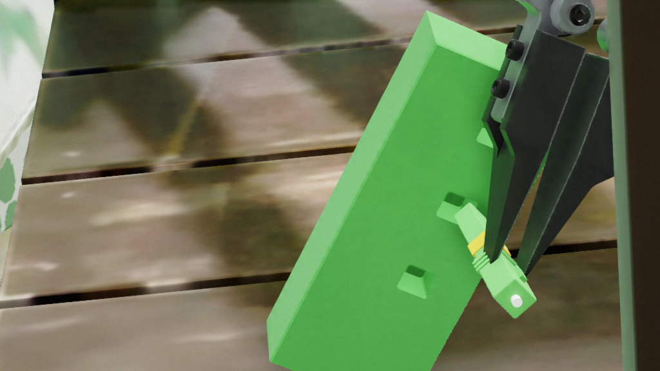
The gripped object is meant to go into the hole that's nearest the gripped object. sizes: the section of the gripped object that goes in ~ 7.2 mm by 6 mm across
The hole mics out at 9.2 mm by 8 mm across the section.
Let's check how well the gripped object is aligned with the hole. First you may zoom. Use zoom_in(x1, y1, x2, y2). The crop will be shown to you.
zoom_in(410, 150, 530, 270)
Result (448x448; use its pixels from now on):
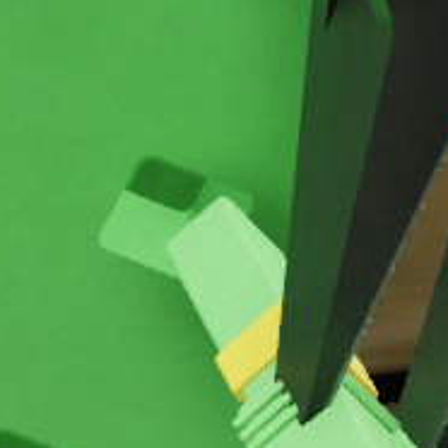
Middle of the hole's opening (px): (176, 221)
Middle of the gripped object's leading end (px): (222, 250)
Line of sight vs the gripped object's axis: 27.3 degrees
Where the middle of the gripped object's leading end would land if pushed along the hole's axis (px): (218, 235)
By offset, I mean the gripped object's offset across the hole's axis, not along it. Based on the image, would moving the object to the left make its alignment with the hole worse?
No
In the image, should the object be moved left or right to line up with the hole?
Left
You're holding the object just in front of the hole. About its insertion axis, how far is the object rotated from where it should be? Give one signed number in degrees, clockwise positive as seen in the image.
+23.2°
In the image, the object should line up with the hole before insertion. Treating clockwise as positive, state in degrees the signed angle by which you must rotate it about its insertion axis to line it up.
-23.2°
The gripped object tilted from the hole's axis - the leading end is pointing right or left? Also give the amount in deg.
Left, 6.2 degrees
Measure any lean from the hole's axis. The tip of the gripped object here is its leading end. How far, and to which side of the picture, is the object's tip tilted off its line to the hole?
6.2° to the left
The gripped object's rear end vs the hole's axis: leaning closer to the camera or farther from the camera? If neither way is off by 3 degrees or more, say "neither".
neither
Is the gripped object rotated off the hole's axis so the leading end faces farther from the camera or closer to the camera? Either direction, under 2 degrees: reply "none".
none
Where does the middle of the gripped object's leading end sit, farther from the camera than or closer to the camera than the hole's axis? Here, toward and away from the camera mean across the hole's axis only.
Farther
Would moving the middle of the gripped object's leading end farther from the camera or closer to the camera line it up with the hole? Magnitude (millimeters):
Closer, 2.0 mm
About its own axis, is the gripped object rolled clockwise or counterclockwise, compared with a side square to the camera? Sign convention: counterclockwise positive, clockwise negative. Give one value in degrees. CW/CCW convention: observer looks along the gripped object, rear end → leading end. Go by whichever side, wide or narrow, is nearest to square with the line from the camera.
13.9
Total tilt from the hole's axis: 6.2 degrees
